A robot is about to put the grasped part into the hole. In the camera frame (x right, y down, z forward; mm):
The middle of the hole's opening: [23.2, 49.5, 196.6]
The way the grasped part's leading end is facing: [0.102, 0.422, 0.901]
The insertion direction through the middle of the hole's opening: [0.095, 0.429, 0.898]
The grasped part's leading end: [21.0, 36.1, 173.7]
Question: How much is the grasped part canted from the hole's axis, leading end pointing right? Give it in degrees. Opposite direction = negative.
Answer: 0
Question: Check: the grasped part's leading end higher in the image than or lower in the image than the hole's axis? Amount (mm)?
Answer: 2.2 mm higher
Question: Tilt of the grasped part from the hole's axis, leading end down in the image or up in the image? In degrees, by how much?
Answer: 0 deg
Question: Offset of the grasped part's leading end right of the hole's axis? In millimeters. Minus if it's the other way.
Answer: 0.3
